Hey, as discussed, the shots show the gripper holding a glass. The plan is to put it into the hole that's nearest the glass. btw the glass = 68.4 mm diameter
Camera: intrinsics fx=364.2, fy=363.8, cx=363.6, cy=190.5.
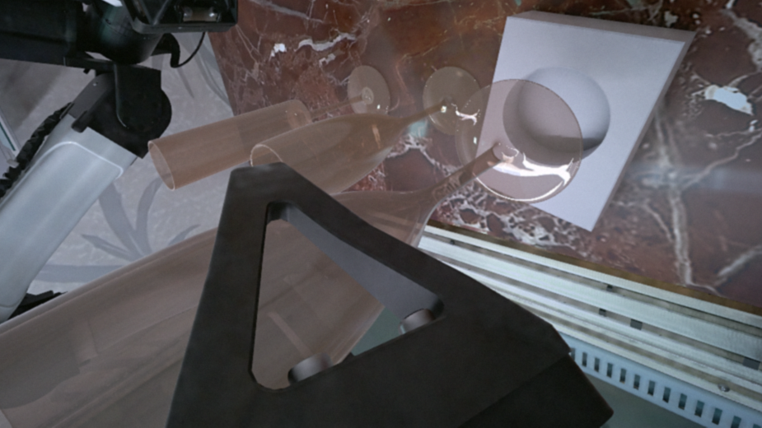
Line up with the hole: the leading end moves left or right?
Left
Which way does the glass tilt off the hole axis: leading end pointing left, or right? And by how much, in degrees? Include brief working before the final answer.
Leading end at (512, 144)
50 mm back along its center line: (461, 177)
If it were straight, that would be at (462, 179)
The difference has a component of 1.2 px left
At about 2.08 px/mm, that's 1.2 / 2.08 = 0.6 mm
Its tail end leans asin(0.6 / 50) = 1° that way, so its leading end points right
Final answer: Right, 1 degree
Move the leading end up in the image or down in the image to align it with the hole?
Down
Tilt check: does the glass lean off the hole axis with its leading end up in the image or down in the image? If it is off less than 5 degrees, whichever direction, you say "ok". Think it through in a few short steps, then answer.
Leading end at (512, 144)
50 mm back along its center line: (461, 177)
If it were straight, that would be at (462, 179)
The difference has a component of 1.2 px up in the image
At about 1.91 px/mm, that's 1.2 / 1.91 = 0.6 mm
Its tail end leans asin(0.6 / 50) = 1° that way, so its leading end points down in the image
Final answer: ok
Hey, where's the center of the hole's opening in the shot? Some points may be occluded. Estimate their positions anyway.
(551, 118)
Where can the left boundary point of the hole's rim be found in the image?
(503, 105)
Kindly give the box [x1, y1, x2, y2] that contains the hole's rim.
[502, 65, 609, 165]
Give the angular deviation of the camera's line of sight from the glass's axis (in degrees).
31 degrees
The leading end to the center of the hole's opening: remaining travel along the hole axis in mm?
90.2 mm
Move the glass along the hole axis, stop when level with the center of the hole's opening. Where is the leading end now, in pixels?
(571, 102)
